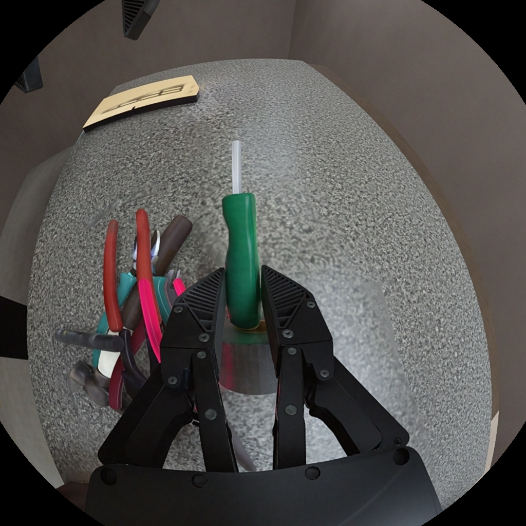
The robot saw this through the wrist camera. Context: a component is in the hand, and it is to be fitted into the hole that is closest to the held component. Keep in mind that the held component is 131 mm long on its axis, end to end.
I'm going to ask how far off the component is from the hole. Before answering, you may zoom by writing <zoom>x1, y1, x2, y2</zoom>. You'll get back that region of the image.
<zoom>160, 200, 310, 350</zoom>
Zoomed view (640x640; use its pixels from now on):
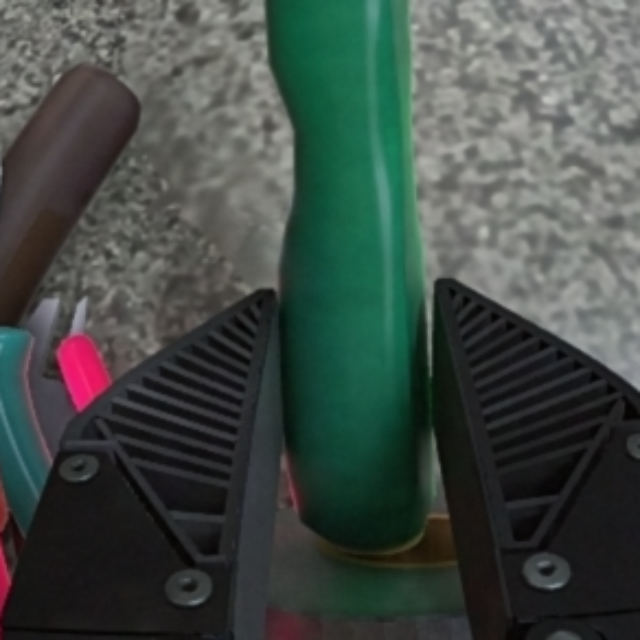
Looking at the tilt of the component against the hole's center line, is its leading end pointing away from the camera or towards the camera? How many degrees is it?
away, 13°
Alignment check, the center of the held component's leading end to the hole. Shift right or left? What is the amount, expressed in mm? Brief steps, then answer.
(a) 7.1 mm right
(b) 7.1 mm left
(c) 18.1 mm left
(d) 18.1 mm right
Leading end at [374, 539], hole at [413, 539]
Gap along the axis ≈ 1.8 mm
Pushed straight in, it lands at [374, 549]
Its miss has a component of 39.4 px left
Scale that way ≈ 5.58 px/mm
Offset = 39.4 / 5.58 = 7.1 mm
Answer: a
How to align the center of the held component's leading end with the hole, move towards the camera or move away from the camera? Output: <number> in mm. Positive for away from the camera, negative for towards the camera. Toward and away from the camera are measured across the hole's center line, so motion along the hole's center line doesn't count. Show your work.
Leading end at [374, 539], hole at [413, 539]
Gap along the axis ≈ 1.8 mm
Pushed straight in, it lands at [374, 549]
Its miss has a component of 7.7 px towards the camera
Scale that way ≈ 1.74 px/mm
Offset = 7.7 / 1.74 = 4.4 mm
Answer: 4.4
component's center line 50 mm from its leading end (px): [354, 264]
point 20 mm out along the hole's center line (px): [406, 432]
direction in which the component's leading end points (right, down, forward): [0.04, 0.97, 0.25]
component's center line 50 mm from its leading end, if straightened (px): [355, 255]
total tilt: 13°
